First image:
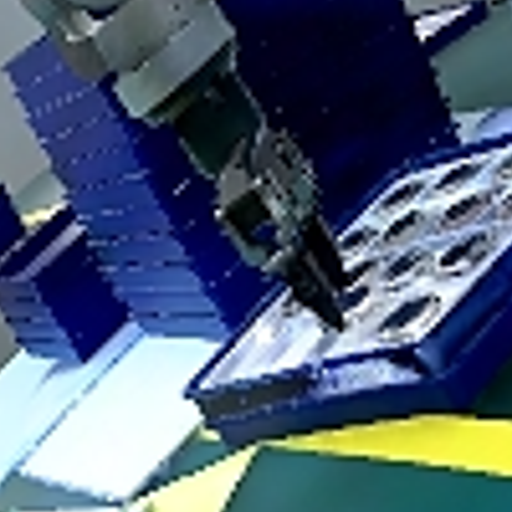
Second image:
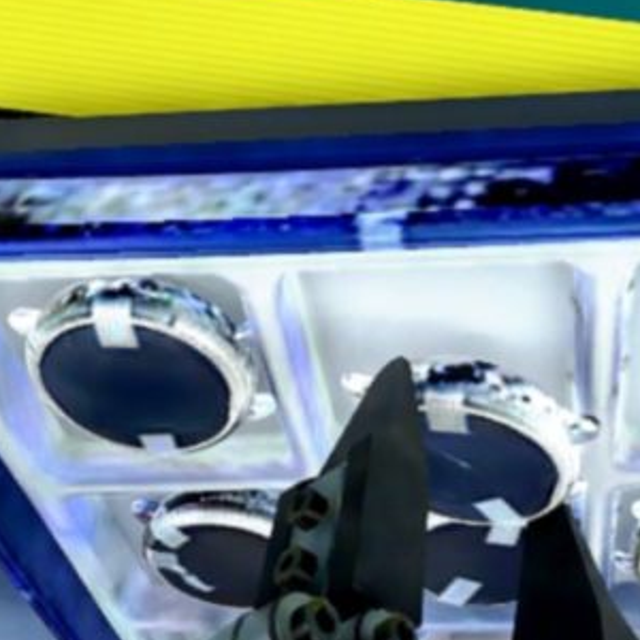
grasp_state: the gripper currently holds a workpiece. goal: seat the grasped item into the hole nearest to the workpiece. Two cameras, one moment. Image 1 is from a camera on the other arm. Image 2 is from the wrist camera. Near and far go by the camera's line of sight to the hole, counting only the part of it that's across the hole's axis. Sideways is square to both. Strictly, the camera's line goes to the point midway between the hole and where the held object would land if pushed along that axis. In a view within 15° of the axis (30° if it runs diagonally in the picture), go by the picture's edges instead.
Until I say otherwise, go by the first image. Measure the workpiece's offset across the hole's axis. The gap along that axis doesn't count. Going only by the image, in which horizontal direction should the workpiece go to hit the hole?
Leftward
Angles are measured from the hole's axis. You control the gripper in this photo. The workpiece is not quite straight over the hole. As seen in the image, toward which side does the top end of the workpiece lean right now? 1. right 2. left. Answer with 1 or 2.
1
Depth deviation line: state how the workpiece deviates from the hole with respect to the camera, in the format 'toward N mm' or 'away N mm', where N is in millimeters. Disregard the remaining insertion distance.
away 9.8 mm
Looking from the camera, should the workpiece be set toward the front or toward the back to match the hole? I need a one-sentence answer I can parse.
It should be set toward the front.
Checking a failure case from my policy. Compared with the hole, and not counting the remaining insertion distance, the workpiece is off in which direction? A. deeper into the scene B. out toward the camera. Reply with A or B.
A
